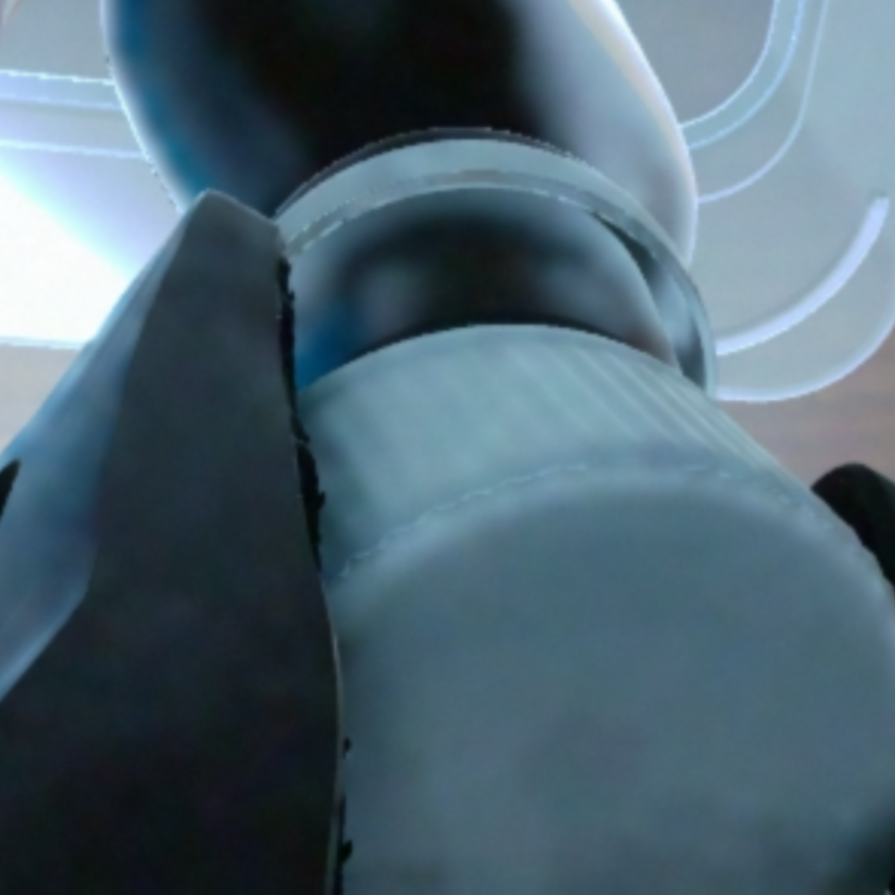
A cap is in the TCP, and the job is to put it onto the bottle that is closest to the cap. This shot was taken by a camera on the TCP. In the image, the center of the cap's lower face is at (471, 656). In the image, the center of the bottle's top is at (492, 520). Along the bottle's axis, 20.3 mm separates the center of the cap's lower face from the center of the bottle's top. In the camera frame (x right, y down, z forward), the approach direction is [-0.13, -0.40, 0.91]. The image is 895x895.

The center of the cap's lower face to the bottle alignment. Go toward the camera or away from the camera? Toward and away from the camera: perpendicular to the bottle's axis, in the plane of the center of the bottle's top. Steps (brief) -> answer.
Leading end at (471, 656), bottle at (492, 520)
Gap along the axis ≈ 20.3 mm
Pushed straight on, it lands at (431, 420)
Its miss has a component of 109.5 px toward the camera
Scale that way ≈ 16.16 px/mm
Offset = 109.5 / 16.16 = 6.8 mm
So: away

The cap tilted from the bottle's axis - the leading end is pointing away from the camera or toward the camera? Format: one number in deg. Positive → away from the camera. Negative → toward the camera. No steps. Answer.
6

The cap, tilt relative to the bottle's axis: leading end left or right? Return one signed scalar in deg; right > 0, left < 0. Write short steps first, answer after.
Leading end at (471, 656)
10 mm back along its center line: (551, 775)
If it were straight, that would be at (498, 812)
The difference has a component of 59.4 px right
At about 25.61 px/mm, that's 59.4 / 25.61 = 2.3 mm
Its tail end leans asin(2.3 / 10) = 13° that way, so its leading end points left
So: -13
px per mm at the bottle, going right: 18.7
